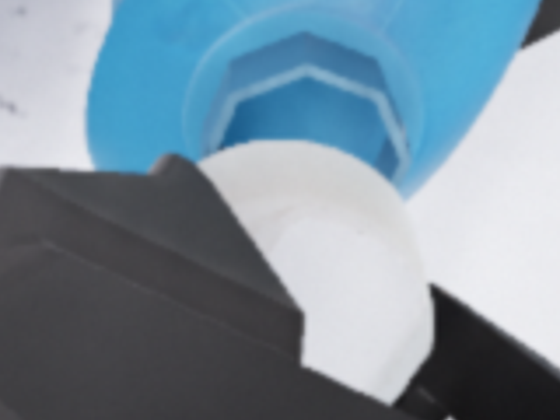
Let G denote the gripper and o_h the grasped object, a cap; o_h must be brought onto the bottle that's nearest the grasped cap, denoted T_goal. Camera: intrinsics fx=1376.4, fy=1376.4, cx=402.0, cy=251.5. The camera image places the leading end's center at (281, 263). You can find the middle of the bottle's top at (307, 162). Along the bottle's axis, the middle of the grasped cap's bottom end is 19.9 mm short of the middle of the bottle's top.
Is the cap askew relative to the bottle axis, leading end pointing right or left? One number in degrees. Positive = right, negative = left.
+1

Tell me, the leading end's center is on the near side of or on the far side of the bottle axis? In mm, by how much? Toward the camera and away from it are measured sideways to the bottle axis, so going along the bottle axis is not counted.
Far side, 2.5 mm

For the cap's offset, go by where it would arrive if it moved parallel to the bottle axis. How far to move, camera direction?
2.5 mm toward the camera.

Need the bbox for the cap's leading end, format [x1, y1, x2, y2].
[141, 139, 418, 376]

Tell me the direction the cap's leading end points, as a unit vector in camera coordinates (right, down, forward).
[-0.09, -0.50, 0.86]

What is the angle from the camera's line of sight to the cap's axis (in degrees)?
31°

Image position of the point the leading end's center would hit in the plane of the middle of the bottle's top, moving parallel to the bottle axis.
(277, 182)

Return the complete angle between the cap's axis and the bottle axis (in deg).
1°
